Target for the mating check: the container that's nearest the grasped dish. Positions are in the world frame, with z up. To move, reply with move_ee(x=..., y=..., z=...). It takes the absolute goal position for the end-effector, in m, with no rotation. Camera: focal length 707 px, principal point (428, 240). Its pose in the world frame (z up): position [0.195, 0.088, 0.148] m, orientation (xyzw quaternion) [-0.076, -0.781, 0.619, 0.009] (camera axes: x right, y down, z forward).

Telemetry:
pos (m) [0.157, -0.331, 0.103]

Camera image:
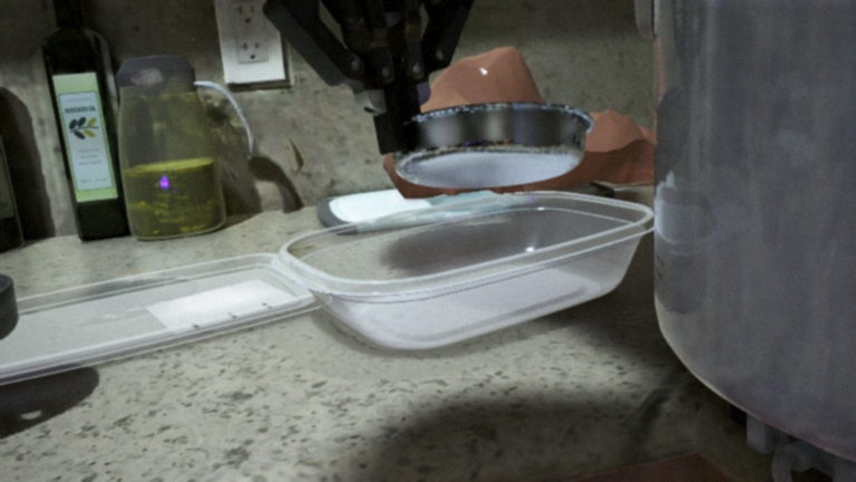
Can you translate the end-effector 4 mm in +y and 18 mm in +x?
move_ee(x=0.175, y=-0.327, z=0.103)
